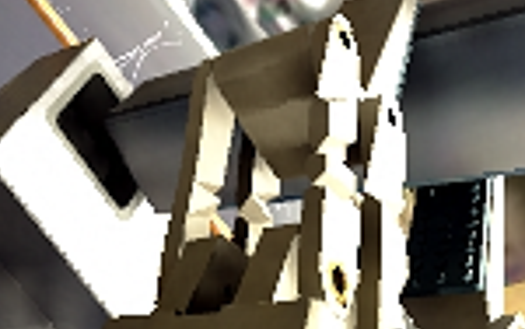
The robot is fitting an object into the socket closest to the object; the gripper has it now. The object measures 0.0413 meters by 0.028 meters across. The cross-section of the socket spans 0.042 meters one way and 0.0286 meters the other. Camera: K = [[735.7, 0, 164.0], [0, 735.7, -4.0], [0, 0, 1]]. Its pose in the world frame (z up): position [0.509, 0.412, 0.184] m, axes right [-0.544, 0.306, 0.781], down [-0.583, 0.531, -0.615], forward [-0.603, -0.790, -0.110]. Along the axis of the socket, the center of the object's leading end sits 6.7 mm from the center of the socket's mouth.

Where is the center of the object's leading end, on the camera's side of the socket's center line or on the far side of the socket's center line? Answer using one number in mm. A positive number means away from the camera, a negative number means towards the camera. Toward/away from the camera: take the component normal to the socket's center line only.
10.8
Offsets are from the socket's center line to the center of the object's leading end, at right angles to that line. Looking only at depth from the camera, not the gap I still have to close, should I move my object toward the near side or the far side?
Toward the near side.
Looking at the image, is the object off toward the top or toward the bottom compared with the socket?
It's off toward the bottom of the image.
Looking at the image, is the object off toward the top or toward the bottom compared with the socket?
It's off toward the bottom of the image.
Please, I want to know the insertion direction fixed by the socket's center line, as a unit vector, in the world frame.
[-0.17, -0.58, -0.80]
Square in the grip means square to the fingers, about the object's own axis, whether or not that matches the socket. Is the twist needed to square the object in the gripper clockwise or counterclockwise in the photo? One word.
counterclockwise
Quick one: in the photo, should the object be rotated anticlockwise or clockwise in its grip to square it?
It should be rotated anticlockwise in its grip.
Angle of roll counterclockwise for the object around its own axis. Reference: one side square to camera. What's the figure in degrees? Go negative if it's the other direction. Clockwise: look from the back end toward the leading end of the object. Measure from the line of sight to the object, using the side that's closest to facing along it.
26.1
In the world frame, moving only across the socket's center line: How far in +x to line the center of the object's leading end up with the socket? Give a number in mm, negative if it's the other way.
11.9
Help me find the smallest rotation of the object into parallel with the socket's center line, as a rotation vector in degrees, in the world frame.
[0, 0, 0]
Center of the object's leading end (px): [147, 148]
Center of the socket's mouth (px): [109, 139]
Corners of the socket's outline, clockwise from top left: [97, 68], [160, 157], [122, 213], [52, 119]
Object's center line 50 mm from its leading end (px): [260, 124]
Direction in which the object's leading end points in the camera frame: [-0.72, 0.28, 0.64]
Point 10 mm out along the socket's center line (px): [129, 135]
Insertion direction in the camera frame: [-0.71, 0.28, 0.65]
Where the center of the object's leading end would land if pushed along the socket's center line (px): [134, 150]
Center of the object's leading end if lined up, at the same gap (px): [122, 136]
